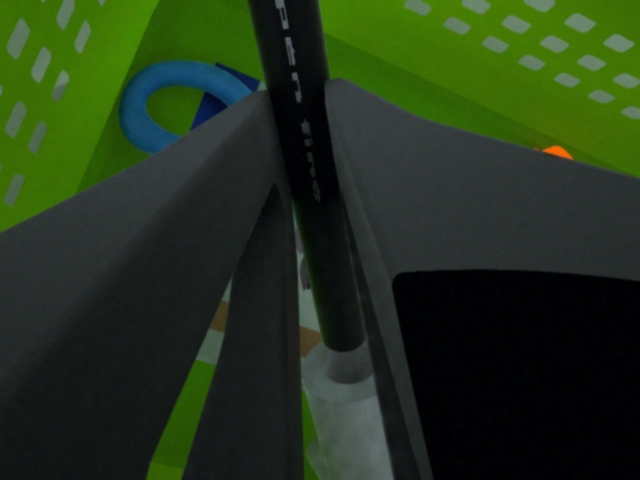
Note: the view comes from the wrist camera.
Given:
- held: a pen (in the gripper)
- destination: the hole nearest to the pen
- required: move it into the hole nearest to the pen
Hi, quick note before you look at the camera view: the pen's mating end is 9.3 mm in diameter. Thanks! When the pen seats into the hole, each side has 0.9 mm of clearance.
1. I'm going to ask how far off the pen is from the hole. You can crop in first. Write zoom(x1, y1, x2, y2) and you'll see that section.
zoom(210, 170, 490, 450)
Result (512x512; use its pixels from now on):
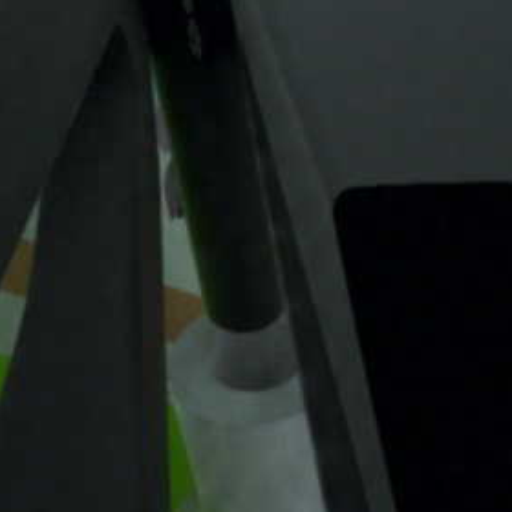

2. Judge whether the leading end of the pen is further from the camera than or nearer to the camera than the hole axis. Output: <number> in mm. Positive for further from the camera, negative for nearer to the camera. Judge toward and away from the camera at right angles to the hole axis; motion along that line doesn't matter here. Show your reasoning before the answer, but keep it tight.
Leading end at (246, 305), hole at (257, 354)
Gap along the axis ≈ 5.0 mm
Pushed straight in, it lands at (253, 339)
Its miss has a component of 15.6 px further from the camera
Scale that way ≈ 6.17 px/mm
Offset = 15.6 / 6.17 = 2.5 mm
Final answer: +2.5

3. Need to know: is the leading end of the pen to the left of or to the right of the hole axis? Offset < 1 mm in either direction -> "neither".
neither

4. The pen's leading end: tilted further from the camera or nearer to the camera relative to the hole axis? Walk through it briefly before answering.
If it were straight, the pen would be seen about 50° from end-on
It's seen about 44° from end-on
Its tail end leans 50 - 44 = 6° nearer to the camera, so its leading end points further from the camera
Final answer: further

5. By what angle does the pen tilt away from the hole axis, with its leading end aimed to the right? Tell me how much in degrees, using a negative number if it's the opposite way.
-1

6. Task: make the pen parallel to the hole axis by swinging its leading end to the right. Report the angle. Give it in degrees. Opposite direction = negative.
+1

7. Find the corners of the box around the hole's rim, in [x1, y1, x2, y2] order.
[207, 319, 306, 392]

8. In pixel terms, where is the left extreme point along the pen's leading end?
(205, 313)

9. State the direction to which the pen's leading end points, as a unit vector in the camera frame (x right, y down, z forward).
[0.16, 0.81, 0.56]

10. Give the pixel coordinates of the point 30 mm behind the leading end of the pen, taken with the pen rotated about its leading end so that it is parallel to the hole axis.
(196, 64)
